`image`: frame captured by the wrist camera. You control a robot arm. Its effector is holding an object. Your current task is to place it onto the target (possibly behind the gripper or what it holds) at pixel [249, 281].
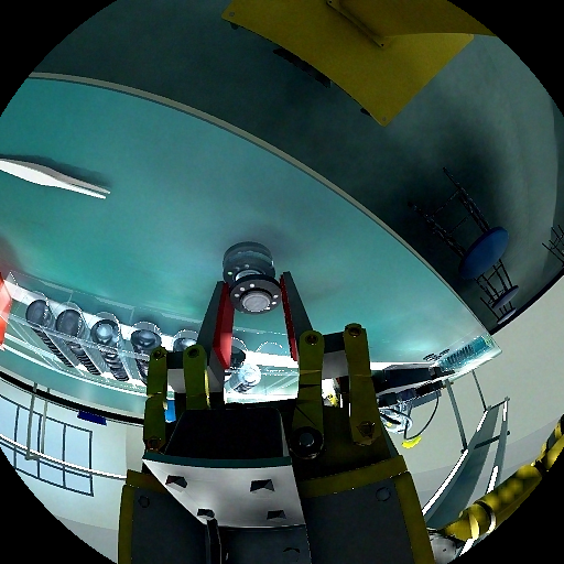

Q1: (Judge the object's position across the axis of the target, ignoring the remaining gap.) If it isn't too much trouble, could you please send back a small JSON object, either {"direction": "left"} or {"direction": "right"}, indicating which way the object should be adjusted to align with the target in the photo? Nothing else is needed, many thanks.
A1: {"direction": "left"}
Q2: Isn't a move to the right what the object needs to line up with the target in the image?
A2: No
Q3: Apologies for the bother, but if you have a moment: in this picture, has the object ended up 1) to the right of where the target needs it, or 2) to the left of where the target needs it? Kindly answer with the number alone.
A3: 1
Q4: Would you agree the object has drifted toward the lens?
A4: No
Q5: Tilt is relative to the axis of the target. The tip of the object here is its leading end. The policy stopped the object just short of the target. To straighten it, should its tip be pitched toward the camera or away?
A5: Its tip should be pitched toward the camera.
